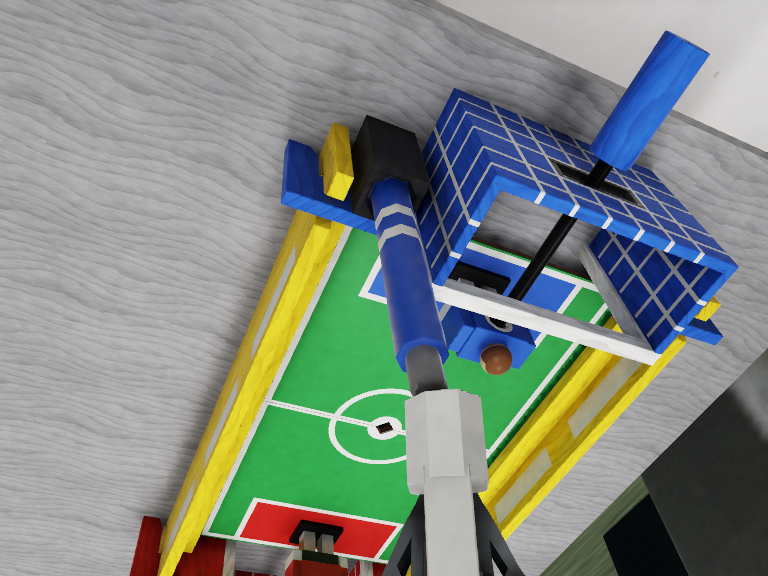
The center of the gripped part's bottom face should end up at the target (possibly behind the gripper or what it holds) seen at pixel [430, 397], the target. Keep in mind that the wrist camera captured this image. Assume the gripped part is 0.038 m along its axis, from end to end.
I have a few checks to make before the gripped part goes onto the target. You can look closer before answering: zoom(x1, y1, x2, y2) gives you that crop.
zoom(300, 300, 550, 550)
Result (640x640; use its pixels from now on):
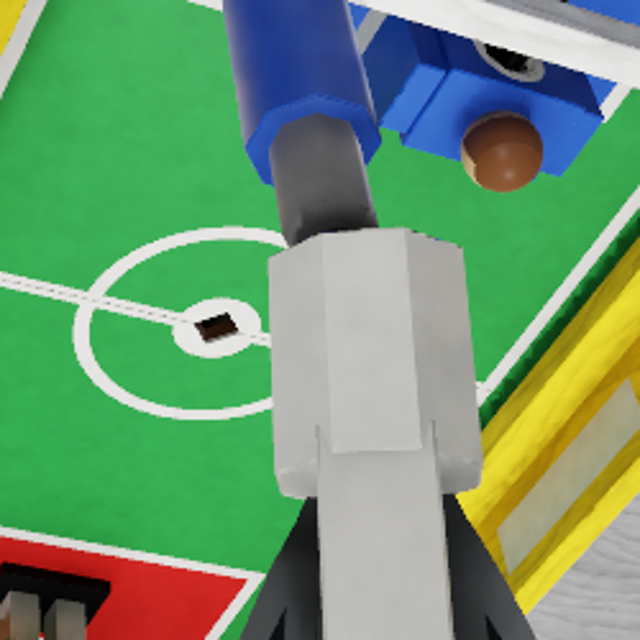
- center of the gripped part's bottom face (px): (365, 264)
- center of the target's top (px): (334, 250)
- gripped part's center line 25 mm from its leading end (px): (385, 574)
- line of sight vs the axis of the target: 48°
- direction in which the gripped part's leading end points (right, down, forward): [-0.01, -0.85, 0.52]
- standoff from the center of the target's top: 3.6 mm
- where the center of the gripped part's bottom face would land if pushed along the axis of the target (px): (359, 233)

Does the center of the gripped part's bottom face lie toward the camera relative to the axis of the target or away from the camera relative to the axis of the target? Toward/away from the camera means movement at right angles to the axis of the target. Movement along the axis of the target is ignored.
toward

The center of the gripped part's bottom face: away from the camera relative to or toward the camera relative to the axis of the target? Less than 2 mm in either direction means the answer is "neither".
neither

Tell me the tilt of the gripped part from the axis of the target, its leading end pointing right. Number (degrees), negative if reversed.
+8

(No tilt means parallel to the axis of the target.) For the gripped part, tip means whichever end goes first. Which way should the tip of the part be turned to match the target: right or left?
Left

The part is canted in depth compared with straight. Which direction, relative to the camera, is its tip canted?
Toward the camera
